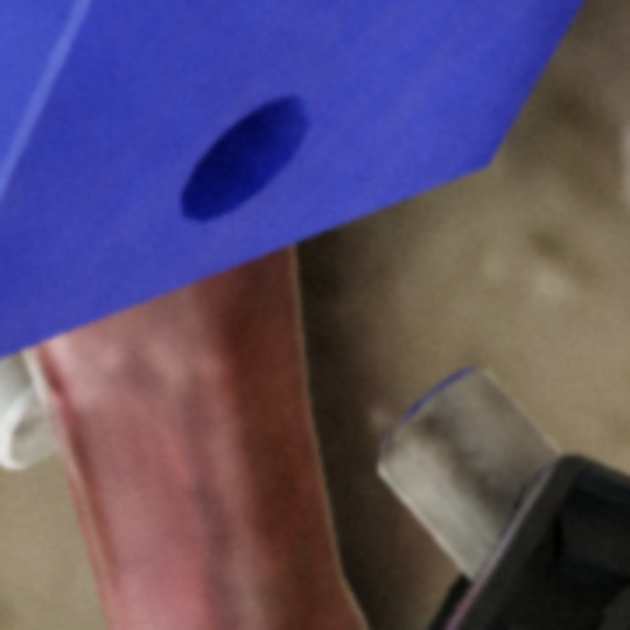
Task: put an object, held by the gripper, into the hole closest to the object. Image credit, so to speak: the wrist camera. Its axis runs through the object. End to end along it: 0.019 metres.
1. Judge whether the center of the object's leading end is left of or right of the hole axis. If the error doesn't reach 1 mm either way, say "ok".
left
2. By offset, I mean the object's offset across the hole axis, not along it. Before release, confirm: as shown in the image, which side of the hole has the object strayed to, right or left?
Left
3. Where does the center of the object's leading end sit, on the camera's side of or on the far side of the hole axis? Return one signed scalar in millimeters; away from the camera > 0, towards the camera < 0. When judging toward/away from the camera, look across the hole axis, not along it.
+2.5
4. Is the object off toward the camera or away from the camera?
away from the camera
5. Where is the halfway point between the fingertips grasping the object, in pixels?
[574, 586]
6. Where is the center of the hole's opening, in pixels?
[246, 159]
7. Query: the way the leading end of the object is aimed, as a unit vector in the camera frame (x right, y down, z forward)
[-0.66, -0.64, 0.39]
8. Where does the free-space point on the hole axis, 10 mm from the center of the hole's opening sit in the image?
[336, 255]
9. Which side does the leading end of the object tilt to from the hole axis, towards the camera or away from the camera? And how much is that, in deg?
2 degrees towards
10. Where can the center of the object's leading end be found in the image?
[428, 414]
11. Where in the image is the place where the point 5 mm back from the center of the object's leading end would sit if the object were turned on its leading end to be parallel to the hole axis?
[476, 467]
